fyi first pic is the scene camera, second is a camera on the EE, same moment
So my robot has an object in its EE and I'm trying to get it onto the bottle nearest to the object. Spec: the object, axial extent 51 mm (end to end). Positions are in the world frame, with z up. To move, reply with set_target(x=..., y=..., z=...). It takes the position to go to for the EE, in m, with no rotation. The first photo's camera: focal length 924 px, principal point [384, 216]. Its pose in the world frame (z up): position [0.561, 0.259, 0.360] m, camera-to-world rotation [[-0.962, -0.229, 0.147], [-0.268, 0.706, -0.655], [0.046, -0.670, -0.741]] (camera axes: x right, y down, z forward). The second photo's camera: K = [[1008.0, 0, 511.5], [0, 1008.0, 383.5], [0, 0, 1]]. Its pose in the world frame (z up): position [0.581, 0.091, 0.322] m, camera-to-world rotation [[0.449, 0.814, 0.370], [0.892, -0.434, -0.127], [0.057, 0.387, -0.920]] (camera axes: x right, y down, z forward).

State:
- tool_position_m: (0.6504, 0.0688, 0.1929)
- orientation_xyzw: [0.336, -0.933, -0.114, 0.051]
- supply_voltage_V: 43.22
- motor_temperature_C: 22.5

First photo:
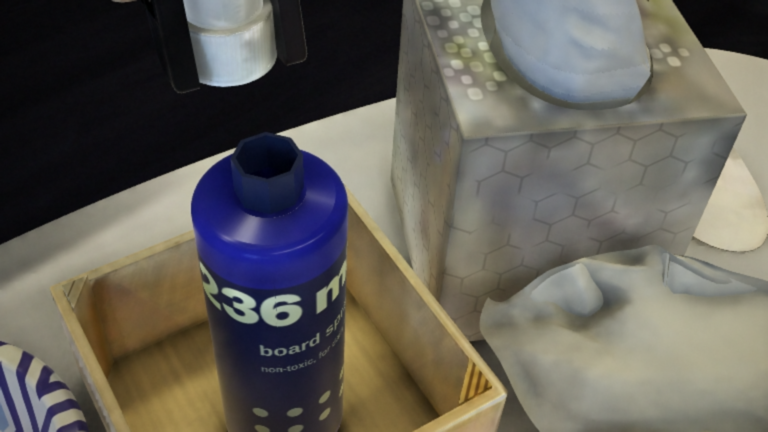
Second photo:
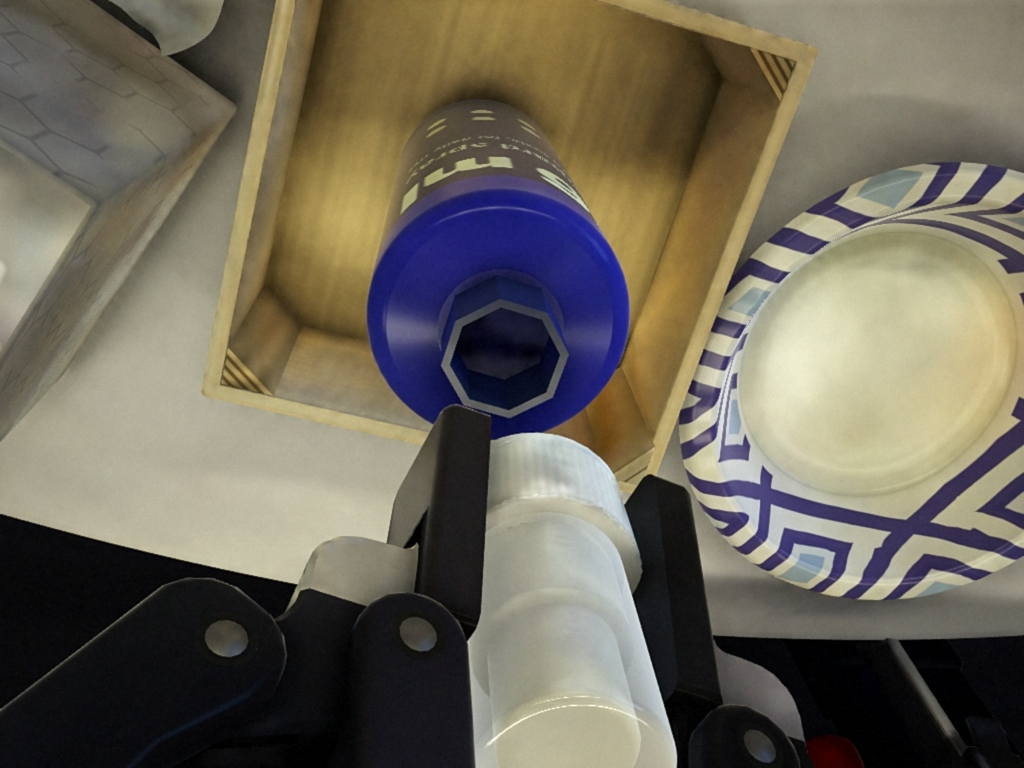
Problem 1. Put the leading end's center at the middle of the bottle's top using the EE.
set_target(x=0.6391, y=0.0723, z=0.1595)
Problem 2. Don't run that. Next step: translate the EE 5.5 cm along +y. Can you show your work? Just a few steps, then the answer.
Now at (0.6504, 0.0688, 0.1929)
Move by (0.0000, 0.0550, 0.0000)
x: 0.6504 + 0.0000 = 0.6504
y: 0.0688 + 0.0550 = 0.1238
z: 0.1929 + 0.0000 = 0.1929
So: set_target(x=0.6504, y=0.1238, z=0.1929)
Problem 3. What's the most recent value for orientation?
[0.336, -0.933, -0.114, 0.051]
